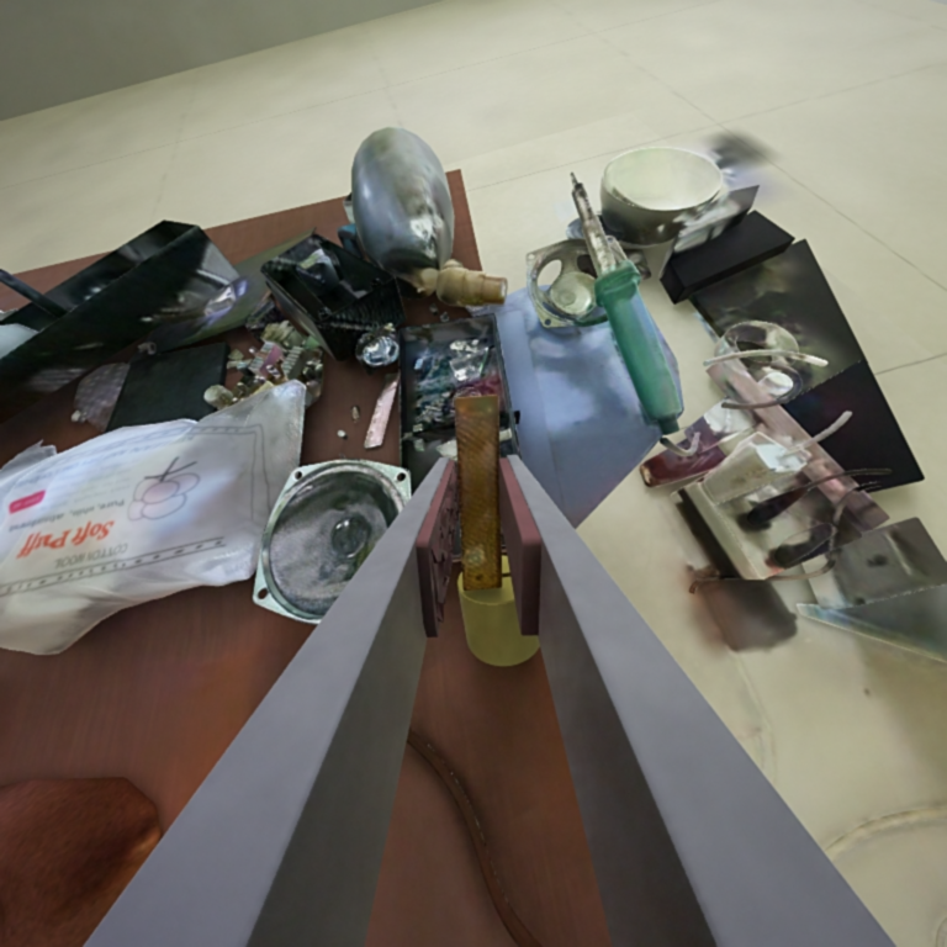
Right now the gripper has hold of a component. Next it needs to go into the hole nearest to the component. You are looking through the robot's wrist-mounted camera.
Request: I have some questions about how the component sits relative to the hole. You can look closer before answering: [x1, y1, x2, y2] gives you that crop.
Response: [340, 430, 540, 630]
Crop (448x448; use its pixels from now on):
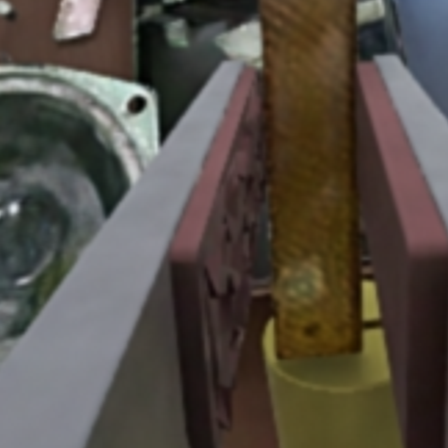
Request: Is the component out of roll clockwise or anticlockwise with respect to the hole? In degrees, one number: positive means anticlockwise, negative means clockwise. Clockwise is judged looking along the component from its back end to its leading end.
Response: -1
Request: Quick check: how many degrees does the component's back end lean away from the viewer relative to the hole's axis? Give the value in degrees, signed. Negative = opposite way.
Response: -4
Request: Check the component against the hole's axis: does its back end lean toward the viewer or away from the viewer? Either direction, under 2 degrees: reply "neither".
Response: Toward
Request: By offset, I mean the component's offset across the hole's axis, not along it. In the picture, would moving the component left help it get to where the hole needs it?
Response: No
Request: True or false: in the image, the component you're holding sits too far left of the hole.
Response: True
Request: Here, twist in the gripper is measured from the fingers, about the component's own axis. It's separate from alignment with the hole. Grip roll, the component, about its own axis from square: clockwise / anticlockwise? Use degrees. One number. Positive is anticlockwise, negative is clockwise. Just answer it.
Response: 0
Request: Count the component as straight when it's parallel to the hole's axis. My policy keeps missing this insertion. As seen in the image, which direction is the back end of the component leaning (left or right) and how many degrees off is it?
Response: Right, 5 degrees
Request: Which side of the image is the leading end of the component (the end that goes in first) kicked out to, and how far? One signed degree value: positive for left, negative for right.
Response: 5°
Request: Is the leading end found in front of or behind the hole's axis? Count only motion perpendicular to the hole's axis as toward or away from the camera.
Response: In front
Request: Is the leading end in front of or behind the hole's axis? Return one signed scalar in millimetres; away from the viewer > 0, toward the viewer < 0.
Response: -9.0
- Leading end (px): (318, 356)
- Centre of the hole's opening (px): (350, 327)
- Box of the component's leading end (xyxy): [275, 351, 362, 361]
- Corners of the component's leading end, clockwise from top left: (275, 353), (361, 351), (362, 359), (275, 361)
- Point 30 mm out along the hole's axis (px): (330, 179)
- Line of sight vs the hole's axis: 56 degrees
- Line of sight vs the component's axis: 50 degrees
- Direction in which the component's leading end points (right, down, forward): [0.04, 0.96, 0.29]
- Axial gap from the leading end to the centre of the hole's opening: 1.2 mm
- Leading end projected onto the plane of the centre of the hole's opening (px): (319, 362)
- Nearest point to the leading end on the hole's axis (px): (349, 321)
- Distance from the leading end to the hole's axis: 11.1 mm
